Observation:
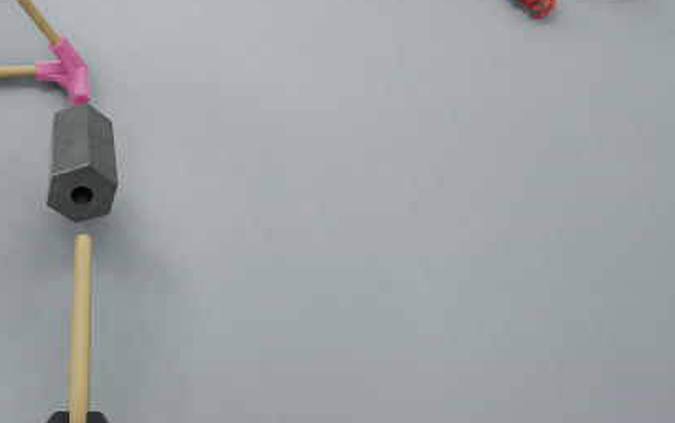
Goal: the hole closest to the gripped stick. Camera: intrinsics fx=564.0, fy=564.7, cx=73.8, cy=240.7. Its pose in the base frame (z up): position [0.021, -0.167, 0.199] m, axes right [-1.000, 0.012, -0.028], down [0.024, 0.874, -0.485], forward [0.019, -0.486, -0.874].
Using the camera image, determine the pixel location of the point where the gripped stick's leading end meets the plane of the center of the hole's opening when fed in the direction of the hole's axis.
(82, 203)
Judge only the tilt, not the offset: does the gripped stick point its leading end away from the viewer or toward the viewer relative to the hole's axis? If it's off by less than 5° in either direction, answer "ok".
ok
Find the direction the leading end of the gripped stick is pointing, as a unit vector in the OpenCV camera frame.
[0.03, -0.68, 0.73]
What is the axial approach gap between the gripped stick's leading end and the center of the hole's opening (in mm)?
16.5 mm
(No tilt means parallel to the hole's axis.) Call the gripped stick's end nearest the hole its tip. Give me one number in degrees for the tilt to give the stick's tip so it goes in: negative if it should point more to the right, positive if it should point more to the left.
+2°
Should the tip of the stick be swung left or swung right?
It should be swung left.
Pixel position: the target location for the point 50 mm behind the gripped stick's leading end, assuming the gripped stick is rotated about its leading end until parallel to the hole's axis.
(86, 393)
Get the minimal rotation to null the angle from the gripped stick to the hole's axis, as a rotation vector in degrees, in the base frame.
[0, -1, 2]
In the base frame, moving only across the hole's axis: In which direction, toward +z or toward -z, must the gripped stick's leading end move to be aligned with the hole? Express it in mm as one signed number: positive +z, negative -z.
3.0
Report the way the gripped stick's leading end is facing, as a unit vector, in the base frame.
[-0.03, -0.95, -0.31]
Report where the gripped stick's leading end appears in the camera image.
(83, 239)
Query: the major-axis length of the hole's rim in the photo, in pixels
22 px
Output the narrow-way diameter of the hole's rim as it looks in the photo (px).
18 px
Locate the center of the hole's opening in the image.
(81, 195)
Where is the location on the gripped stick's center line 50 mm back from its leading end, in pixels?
(79, 392)
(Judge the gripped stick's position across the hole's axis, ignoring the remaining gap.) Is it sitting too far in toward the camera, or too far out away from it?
Too far out away from it
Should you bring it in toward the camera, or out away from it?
In toward the camera
